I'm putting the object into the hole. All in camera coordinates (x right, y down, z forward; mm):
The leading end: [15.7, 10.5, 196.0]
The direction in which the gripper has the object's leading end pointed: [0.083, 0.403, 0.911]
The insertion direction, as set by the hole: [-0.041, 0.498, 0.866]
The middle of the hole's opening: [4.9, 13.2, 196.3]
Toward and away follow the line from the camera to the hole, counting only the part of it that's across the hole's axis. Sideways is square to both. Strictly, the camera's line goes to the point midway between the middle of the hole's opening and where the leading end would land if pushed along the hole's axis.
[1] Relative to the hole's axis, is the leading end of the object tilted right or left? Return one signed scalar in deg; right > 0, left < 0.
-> +6

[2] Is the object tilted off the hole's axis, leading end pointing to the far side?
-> yes

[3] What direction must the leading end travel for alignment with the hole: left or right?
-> left

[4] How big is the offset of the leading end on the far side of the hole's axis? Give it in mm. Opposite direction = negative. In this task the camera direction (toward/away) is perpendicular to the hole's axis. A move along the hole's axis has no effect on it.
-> +4.3
